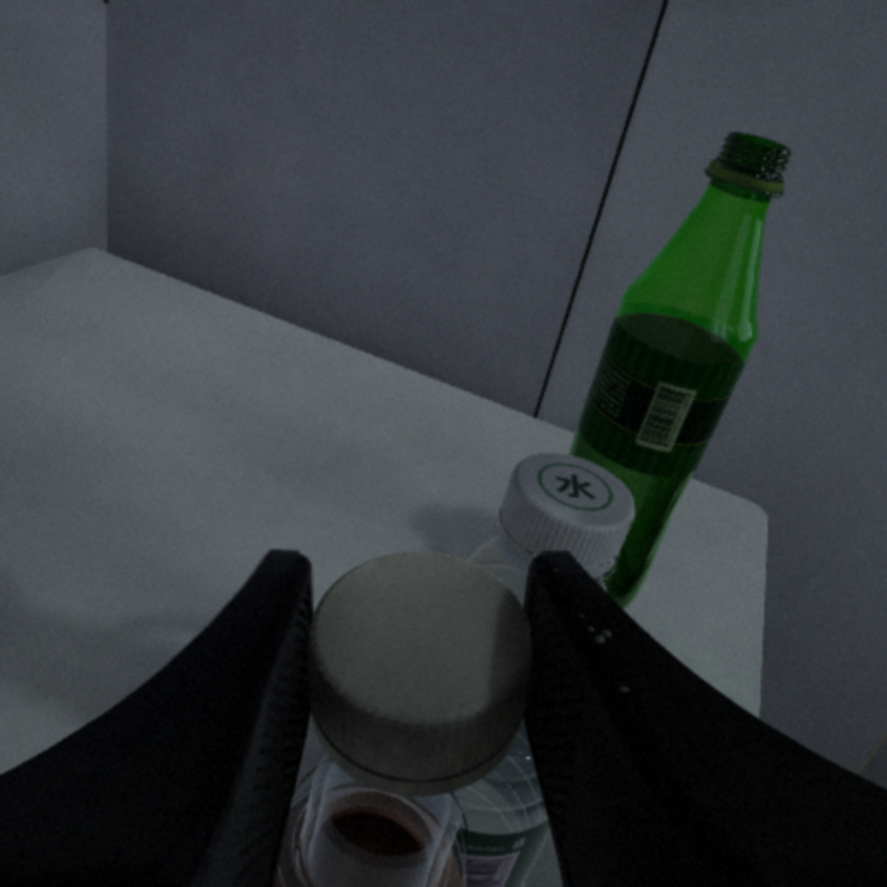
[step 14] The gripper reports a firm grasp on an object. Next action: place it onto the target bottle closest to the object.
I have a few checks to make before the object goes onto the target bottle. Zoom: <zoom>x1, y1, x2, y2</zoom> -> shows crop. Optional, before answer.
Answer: <zoom>170, 437, 620, 887</zoom>
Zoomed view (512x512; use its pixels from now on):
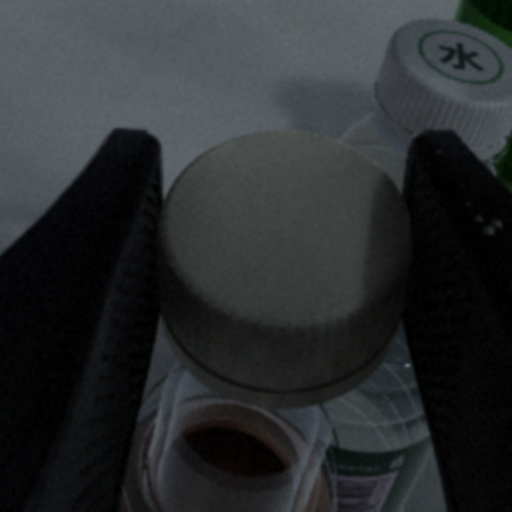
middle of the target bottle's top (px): [248, 406]
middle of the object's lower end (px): [281, 295]
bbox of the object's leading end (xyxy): [160, 203, 401, 409]
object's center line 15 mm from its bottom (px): [285, 219]
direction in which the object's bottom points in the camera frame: [-0.05, 0.80, 0.60]
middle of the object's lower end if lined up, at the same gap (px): [280, 296]
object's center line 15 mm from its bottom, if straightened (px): [305, 214]
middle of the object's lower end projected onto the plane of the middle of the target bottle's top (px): [249, 404]

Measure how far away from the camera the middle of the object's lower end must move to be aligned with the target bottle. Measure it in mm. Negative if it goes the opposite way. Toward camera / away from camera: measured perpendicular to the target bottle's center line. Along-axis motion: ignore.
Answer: -0.3

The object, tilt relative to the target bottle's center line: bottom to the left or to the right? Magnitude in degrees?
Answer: right, 8°

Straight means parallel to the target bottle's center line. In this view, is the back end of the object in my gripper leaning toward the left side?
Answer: Yes

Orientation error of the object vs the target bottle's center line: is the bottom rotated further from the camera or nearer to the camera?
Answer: further

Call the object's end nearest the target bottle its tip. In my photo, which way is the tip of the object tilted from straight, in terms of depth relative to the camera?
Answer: Away from the camera
